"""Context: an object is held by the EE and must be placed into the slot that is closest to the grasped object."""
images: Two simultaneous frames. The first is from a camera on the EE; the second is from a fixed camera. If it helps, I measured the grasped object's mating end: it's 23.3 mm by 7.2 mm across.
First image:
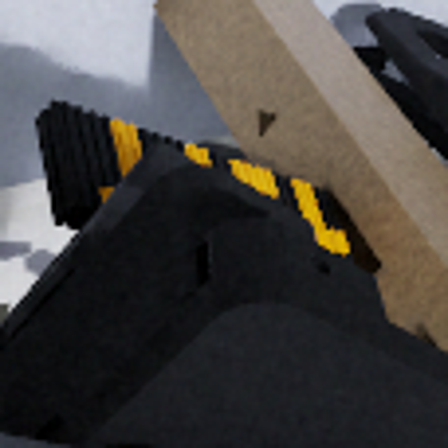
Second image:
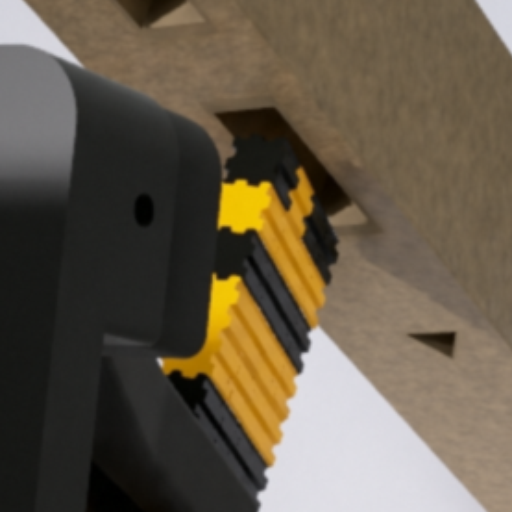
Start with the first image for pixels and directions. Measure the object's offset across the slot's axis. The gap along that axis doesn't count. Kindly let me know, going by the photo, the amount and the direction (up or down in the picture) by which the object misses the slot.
Down, 0.7 mm
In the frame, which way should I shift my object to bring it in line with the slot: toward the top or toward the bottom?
top
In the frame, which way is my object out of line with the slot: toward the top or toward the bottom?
bottom
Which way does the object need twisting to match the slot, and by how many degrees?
Counterclockwise, 13.0°
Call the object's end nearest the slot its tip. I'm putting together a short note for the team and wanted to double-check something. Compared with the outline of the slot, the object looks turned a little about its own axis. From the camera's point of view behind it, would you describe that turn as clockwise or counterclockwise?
Clockwise
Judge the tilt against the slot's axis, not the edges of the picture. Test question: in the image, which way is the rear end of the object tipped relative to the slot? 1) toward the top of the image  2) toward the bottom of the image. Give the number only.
1
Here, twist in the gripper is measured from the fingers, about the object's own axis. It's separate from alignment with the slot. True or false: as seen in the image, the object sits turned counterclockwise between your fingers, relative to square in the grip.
False
